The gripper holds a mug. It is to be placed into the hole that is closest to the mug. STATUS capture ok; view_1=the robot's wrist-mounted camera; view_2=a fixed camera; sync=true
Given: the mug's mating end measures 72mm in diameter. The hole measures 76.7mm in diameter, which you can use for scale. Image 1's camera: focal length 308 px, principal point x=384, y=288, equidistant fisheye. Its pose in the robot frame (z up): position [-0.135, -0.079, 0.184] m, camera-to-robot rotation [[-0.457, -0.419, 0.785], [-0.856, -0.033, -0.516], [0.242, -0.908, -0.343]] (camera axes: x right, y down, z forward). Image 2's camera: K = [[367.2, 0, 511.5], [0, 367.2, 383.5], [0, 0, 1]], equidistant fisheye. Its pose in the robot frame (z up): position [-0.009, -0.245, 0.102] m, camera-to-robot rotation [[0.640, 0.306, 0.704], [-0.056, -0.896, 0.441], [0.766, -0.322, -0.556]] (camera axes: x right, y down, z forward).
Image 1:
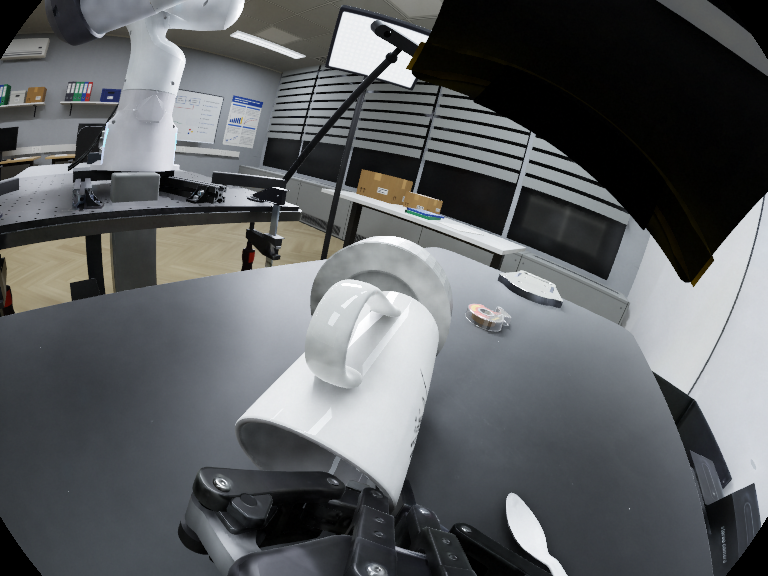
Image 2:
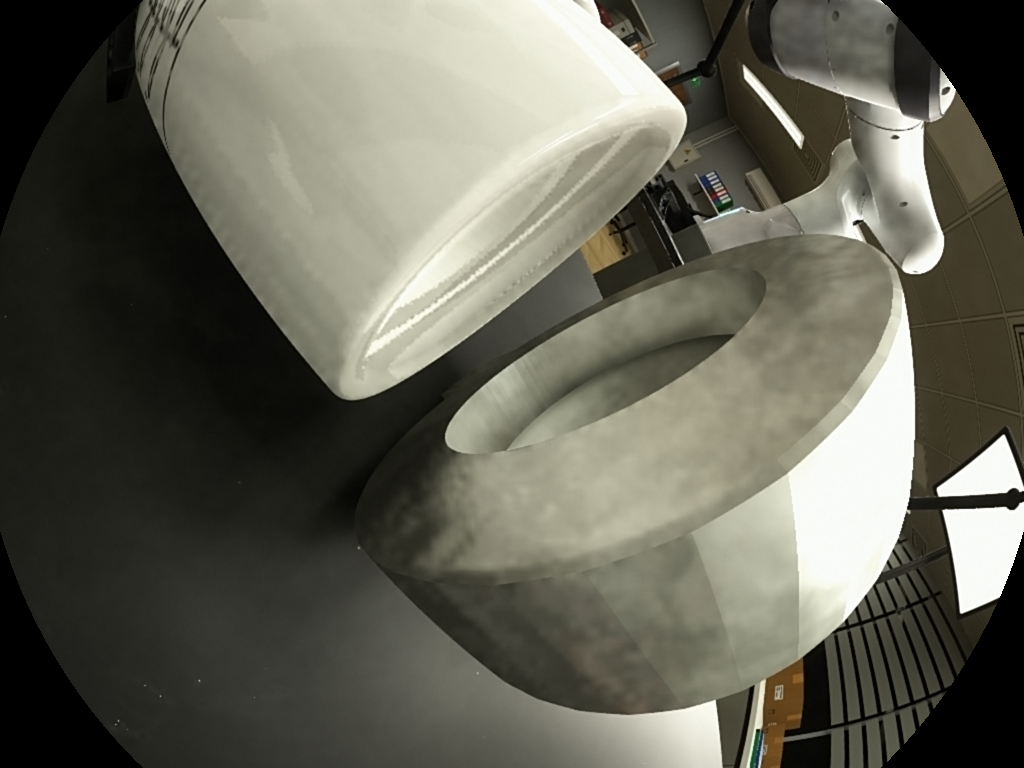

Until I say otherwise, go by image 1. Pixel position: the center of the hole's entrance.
x=375, y=315
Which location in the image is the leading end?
x=393, y=331
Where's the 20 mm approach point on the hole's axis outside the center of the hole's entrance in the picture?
x=368, y=324
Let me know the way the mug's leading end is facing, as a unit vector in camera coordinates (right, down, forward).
[0.34, -0.44, 0.83]
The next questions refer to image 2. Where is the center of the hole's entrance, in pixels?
x=595, y=343
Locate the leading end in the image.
x=522, y=266
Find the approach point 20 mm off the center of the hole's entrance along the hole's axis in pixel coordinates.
x=550, y=262
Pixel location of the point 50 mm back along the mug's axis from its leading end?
x=362, y=97
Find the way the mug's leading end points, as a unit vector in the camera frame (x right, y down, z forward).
[0.63, 0.77, 0.06]
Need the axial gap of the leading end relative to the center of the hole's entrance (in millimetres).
21 mm
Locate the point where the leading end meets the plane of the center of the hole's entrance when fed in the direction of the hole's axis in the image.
x=585, y=378
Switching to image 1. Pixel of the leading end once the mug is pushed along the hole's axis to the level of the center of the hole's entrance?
x=399, y=320
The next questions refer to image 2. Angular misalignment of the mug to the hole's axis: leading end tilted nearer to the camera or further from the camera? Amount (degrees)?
nearer, 6.3 deg
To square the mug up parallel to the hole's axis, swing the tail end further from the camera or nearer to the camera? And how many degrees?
nearer, 6.3 deg
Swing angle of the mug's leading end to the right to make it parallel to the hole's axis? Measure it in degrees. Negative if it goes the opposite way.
-9.9
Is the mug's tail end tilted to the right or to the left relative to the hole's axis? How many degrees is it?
left, 9.9 deg
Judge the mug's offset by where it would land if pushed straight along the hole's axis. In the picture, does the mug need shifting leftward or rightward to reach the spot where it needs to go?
It needs shifting rightward.
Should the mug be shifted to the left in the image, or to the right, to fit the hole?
It should be shifted to the right.
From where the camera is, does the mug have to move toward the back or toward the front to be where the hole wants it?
back
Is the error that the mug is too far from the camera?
No
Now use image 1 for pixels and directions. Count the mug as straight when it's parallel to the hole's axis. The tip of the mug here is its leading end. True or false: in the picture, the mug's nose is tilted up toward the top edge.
True
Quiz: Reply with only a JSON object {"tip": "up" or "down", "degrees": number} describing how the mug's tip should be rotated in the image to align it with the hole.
{"tip": "down", "degrees": 10.6}
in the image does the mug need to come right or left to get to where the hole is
left
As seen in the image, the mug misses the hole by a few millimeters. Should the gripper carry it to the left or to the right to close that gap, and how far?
To the left, 20 mm
